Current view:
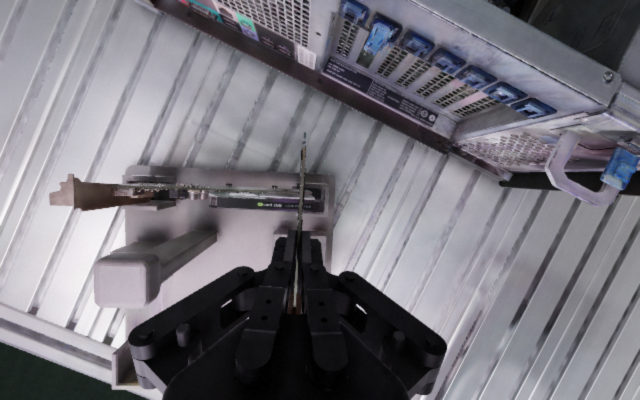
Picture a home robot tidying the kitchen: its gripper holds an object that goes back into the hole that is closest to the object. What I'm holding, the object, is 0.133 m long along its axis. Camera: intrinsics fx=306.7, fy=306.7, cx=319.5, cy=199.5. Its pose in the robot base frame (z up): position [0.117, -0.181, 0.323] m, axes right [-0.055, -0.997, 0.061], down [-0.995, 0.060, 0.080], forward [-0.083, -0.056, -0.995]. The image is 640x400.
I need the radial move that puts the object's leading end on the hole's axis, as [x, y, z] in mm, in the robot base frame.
[1.7, -0.1, -5.8]
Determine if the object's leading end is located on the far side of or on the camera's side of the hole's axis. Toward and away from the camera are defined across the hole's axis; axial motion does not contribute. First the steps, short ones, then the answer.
Leading end at (295, 289), hole at (294, 307)
Gap along the axis ≈ 23.6 mm
Pushed straight in, it lands at (294, 312)
Its miss has a component of 4.9 px towards the camera
Scale that way ≈ 0.82 px/mm
Offset = 4.9 / 0.82 = 6.0 mm
=> Camera's side
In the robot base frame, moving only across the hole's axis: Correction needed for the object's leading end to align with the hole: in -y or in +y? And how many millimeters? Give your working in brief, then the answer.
Move right ≈ -0.1 mm, along [-0.11, -0.99, 0.00]
Move away from the camera ≈ 6.0 mm, along [0.28, -0.03, -0.96]
y: -0.1 × -0.99 + 6.0 × -0.03 = -0.1 mm
=> 0.1 mm -y
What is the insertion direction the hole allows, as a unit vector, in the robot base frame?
[-0.95, 0.11, -0.29]
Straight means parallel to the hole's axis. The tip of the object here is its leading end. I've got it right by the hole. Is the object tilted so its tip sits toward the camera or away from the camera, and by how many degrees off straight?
Tip away from the camera, 18°
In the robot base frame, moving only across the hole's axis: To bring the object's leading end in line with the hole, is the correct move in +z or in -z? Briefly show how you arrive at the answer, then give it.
Move right ≈ -0.1 mm, along [-0.11, -0.99, 0.00]
Move away from the camera ≈ 6.0 mm, along [0.28, -0.03, -0.96]
z: -0.1 × 0.0 + 6.0 × -0.96 = -5.8 mm
=> -z
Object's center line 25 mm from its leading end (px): (296, 270)
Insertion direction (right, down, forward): [-0.07, 0.93, 0.36]
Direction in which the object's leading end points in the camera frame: [-0.09, 0.77, 0.63]
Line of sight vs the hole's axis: 50 deg
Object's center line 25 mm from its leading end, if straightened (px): (296, 263)
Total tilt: 18 deg
